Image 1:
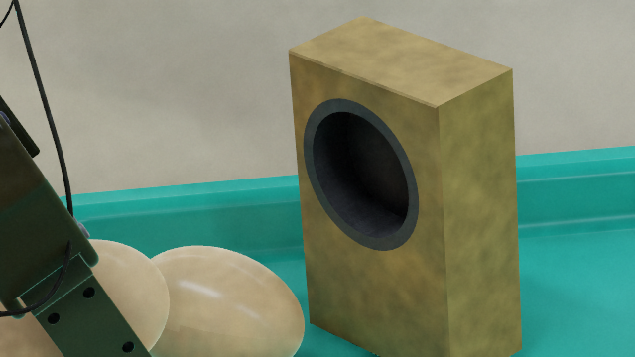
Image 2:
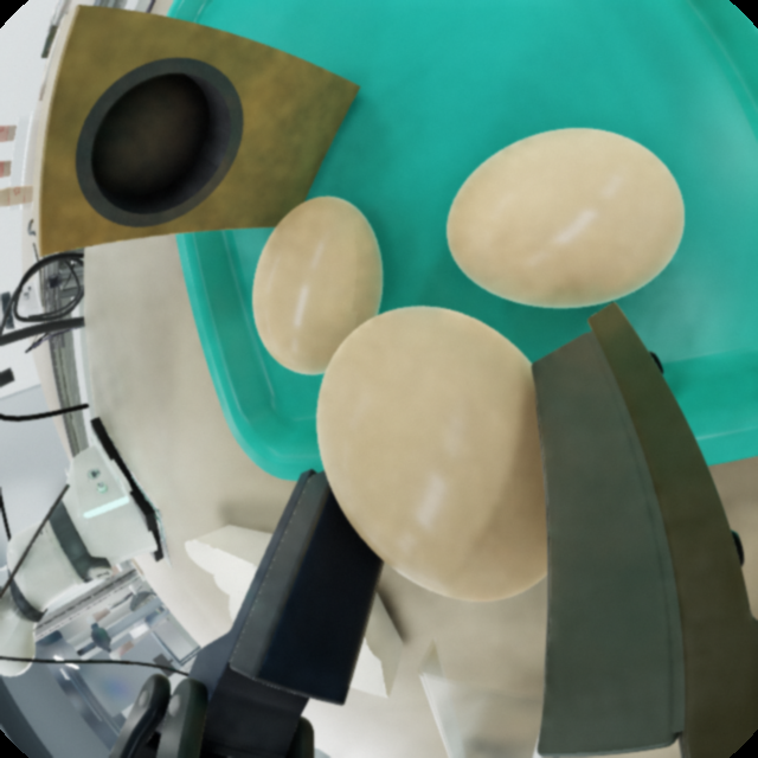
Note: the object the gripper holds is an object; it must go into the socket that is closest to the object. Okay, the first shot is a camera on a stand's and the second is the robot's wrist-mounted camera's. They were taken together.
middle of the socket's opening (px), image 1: (359,175)
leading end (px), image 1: (165,285)
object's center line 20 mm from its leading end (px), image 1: (102,305)
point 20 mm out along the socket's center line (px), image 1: (313,199)
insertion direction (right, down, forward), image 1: [0.72, -0.37, 0.59]
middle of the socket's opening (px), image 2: (164,146)
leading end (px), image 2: (366,322)
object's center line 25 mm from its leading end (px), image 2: (442,442)
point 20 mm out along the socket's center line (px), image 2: (191,167)
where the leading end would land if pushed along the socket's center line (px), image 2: (181,164)
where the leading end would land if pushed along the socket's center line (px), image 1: (348,190)

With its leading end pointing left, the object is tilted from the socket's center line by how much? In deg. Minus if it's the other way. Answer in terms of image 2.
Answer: -10

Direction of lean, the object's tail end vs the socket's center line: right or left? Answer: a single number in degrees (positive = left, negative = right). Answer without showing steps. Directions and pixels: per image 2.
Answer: 10

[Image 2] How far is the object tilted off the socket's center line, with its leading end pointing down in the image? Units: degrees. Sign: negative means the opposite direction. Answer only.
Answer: -18

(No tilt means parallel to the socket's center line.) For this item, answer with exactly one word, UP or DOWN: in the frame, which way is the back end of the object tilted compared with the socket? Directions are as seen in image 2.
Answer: DOWN

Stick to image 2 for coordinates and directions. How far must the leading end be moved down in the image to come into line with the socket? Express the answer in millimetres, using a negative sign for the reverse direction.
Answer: -8.8

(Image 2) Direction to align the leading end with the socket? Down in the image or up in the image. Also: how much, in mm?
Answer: 8.8 mm up
